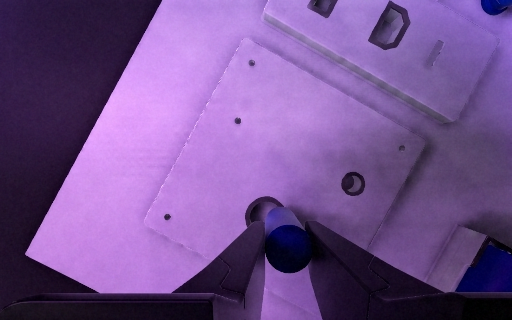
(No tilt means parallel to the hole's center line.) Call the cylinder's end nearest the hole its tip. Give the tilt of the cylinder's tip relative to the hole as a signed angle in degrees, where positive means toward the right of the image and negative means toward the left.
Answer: +4.2°
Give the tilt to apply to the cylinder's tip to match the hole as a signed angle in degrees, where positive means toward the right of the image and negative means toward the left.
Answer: -4.2°
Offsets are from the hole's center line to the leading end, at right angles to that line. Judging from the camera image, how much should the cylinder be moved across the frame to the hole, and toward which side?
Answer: 7.0 mm toward the left
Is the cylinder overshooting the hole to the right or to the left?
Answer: right
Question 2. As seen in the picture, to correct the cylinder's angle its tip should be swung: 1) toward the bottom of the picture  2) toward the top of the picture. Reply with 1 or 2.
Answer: 2
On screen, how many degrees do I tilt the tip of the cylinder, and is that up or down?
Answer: 4.9°, up
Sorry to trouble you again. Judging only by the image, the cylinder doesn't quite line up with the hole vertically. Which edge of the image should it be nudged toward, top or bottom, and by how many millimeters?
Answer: Top, 1.0 mm
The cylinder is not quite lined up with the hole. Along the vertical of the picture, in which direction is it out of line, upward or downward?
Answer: Downward
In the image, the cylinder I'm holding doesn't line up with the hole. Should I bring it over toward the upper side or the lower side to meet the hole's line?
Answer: upper
